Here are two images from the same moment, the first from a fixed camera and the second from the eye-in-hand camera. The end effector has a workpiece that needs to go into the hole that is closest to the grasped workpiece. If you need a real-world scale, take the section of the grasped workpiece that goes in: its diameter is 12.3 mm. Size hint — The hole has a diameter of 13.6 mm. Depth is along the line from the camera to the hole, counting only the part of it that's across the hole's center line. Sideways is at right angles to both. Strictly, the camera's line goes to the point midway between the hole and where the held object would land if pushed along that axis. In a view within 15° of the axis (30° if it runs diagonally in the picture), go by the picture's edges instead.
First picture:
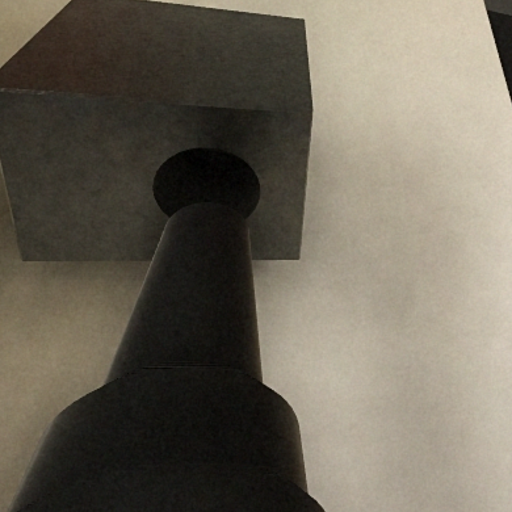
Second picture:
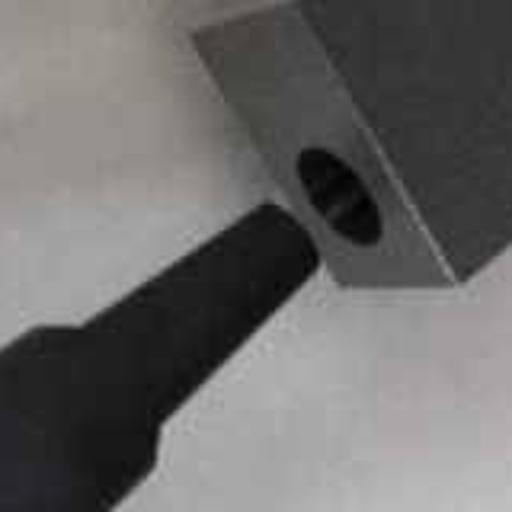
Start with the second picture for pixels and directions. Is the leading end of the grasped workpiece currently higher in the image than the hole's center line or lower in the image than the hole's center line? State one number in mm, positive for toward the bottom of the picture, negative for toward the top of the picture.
0.2
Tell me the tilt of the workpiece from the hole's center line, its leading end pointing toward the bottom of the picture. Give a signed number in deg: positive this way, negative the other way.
-1
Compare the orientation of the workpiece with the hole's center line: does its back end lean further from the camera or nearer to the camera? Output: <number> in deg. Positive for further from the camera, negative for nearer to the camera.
0
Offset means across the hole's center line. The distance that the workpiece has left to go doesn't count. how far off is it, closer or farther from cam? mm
farther, 1.8 mm
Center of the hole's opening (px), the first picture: (208, 190)
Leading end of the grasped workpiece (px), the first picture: (207, 234)
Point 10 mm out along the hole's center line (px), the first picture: (199, 237)
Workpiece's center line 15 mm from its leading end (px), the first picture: (195, 322)
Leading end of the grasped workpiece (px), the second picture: (288, 237)
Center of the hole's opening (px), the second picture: (338, 196)
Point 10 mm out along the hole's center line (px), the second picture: (275, 245)
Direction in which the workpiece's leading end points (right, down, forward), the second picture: [0.71, -0.56, 0.42]
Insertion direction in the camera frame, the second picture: [0.72, -0.55, 0.42]
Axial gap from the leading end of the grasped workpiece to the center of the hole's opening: 7.3 mm
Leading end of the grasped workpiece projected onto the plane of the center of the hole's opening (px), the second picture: (334, 202)
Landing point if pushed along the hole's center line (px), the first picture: (213, 200)
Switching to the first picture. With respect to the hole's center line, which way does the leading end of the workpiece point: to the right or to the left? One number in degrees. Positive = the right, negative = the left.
-1
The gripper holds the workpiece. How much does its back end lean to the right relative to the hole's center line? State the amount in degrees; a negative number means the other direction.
1
